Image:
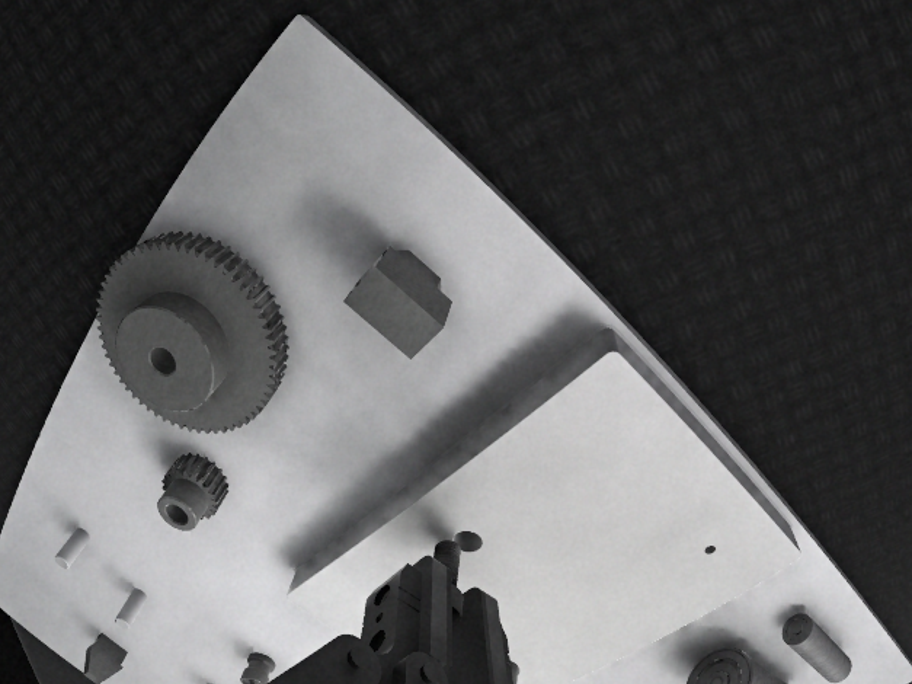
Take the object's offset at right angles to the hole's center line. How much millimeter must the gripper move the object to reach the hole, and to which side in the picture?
5.6 mm to the right
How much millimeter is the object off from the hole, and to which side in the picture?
5.6 mm to the left
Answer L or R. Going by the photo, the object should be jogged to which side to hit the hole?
R
